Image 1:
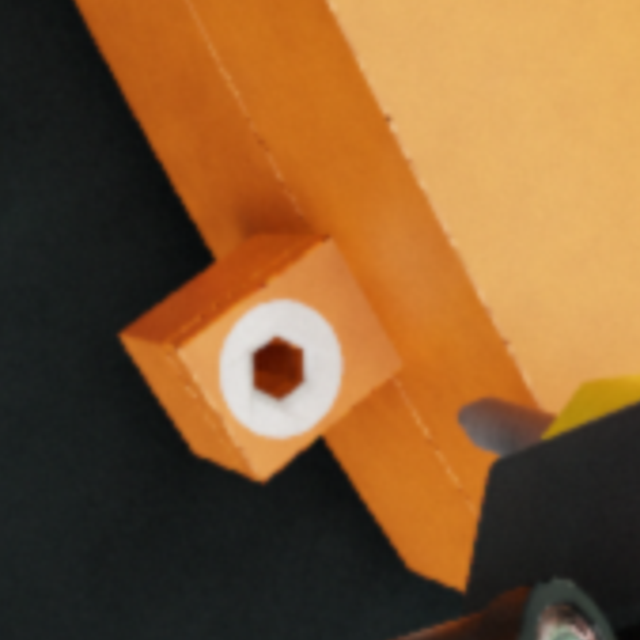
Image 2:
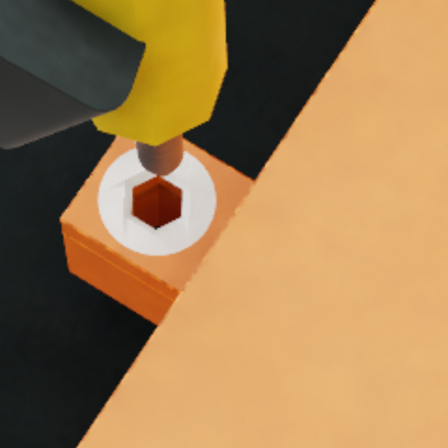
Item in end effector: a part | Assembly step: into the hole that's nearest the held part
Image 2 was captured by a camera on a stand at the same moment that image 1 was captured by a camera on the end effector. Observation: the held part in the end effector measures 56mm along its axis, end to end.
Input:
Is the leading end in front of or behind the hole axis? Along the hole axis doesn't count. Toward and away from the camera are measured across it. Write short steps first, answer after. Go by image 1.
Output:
Image 1: leading end at (466, 415), hole at (281, 369)
Image 2: leading end at (163, 167), hole at (156, 199)
Let g be the gap along the axis, d the offset away from image 1's camera, and s the offset downward in image 1
s ≈ 0.4 mm
In image 1 it looks 18.0 mm out along the axis: 0.43 g + 0.9 d = 18.0
In image 2 it looks 3.5 mm out along the axis: 0.35 g - 0.92 d - 0.16 s = 3.5
Solving: g = 27.8 mm, d = 6.7 mm
Answer: Behind
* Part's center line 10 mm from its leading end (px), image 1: (524, 434)
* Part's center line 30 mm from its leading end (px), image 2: (144, 40)
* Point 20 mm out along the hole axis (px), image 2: (156, 138)
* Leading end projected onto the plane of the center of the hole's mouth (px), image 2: (162, 248)
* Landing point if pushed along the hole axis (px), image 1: (332, 385)
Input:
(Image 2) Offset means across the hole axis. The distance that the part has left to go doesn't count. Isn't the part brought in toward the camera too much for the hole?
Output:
Yes
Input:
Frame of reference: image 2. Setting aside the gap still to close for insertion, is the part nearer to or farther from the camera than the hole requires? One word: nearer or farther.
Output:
nearer
